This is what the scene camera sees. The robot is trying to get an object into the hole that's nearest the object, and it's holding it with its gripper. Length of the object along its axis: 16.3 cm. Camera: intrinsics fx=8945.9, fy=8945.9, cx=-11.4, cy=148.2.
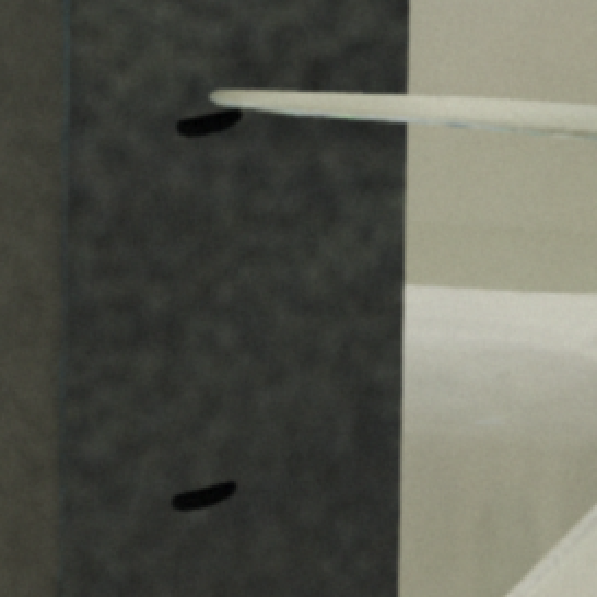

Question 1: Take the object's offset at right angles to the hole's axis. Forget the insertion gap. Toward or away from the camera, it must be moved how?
Away from the camera

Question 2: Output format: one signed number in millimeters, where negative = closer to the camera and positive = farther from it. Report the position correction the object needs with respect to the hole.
4

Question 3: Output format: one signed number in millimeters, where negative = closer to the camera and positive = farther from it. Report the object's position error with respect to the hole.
-4

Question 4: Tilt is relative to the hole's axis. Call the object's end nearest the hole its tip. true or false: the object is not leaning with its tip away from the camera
true

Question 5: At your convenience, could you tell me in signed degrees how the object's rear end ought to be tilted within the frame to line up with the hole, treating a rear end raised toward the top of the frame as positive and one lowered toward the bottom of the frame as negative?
-4°

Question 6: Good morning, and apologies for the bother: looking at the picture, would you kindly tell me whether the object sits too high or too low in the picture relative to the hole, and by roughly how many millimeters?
Too high, by 3 mm
